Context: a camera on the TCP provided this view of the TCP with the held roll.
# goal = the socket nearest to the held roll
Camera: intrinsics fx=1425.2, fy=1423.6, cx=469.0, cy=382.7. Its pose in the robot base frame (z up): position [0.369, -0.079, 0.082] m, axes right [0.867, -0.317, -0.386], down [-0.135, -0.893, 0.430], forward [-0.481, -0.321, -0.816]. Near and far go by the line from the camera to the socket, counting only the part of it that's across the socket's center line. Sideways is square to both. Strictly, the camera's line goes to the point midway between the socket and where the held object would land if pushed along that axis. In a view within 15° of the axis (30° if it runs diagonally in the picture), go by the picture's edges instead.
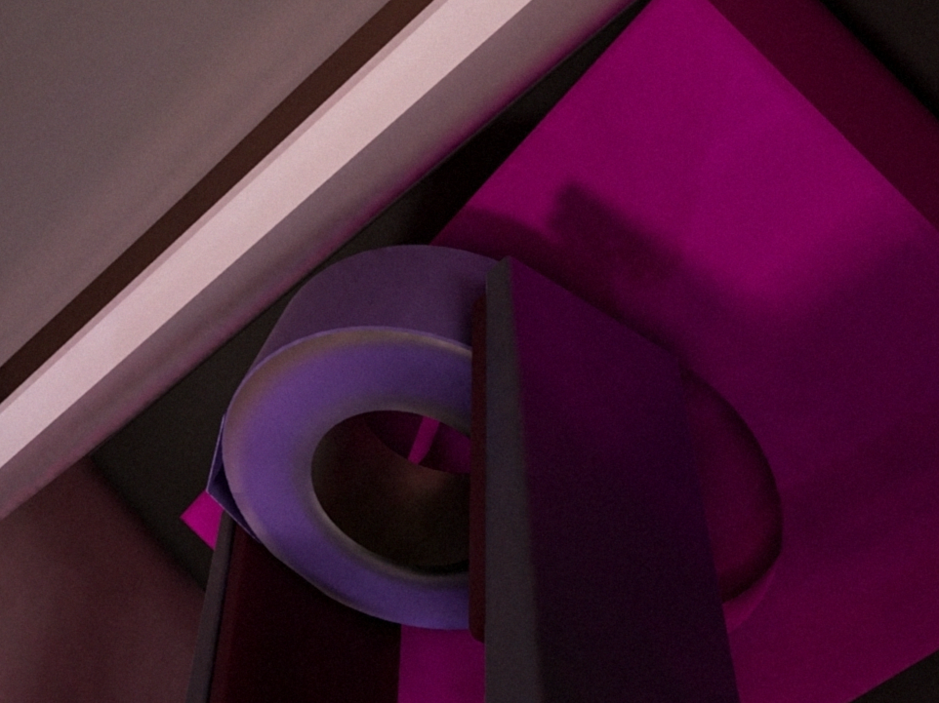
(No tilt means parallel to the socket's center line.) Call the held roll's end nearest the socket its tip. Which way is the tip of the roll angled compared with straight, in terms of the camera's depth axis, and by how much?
Toward the camera, 3°
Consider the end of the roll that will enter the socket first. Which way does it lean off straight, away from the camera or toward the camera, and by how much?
Toward the camera, 3°
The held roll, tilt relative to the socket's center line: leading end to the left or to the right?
Left
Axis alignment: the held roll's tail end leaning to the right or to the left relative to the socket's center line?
Right
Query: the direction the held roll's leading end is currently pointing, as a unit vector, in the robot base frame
[-0.10, 0.20, -0.97]
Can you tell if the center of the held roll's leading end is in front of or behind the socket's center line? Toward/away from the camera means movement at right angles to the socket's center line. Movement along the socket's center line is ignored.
In front
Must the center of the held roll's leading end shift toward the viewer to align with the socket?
No
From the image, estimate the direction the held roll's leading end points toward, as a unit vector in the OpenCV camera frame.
[0.23, -0.59, 0.78]
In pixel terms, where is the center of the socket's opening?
(578, 502)
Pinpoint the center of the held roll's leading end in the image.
(431, 400)
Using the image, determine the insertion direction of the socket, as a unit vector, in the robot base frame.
[0.00, 0.00, -1.00]
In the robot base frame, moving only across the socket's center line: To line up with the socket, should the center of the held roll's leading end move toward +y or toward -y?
-y
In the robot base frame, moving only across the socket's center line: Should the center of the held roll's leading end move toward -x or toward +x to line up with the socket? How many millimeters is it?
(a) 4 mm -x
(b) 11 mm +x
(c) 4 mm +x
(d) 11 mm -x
b
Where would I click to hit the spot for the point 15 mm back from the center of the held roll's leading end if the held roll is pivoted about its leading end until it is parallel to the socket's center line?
(377, 459)
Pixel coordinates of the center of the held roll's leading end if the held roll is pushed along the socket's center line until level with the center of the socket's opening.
(456, 374)
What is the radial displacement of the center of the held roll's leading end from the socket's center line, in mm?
22 mm
